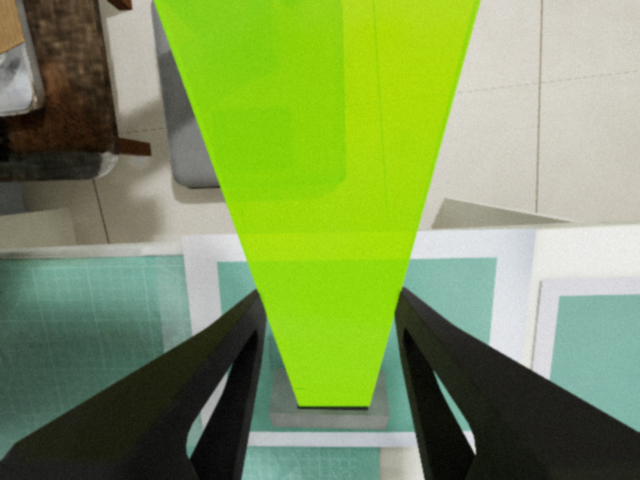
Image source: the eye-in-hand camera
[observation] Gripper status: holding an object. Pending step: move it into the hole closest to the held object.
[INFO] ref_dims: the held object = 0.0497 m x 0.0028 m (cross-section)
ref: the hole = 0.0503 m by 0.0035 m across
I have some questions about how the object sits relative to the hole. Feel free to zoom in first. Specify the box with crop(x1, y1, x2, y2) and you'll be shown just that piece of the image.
crop(200, 210, 470, 480)
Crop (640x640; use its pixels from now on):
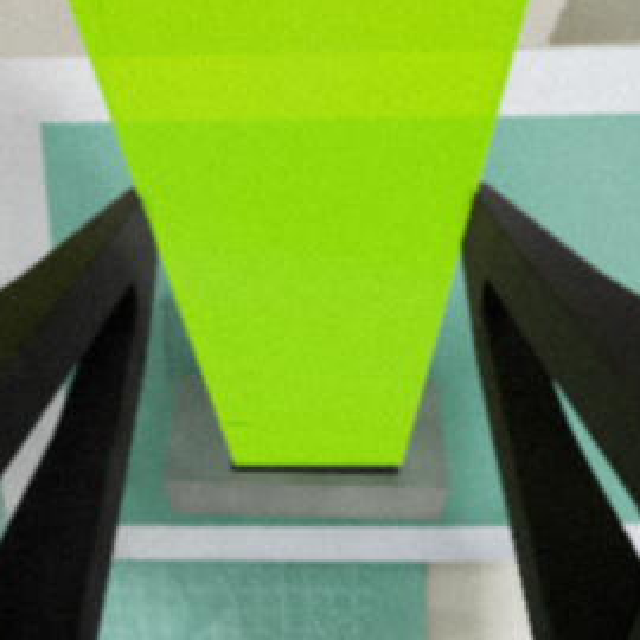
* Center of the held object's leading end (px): (317, 460)
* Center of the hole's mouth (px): (314, 467)
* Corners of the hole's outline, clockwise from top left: (231, 459), (398, 462), (398, 475), (230, 471)
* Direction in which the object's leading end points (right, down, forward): [0.05, 0.66, 0.75]
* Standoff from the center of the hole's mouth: 3.4 mm
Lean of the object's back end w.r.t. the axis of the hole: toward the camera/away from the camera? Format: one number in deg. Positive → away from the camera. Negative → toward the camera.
-6
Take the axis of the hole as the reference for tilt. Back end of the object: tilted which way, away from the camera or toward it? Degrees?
Toward the camera, 6°
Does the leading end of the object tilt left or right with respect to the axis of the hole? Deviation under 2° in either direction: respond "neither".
neither
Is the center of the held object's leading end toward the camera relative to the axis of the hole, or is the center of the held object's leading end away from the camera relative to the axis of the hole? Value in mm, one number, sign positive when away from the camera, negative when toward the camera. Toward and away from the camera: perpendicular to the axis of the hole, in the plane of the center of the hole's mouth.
+0.6
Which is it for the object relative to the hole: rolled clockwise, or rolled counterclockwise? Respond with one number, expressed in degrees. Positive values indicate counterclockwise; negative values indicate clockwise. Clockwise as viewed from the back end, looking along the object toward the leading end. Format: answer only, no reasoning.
+1
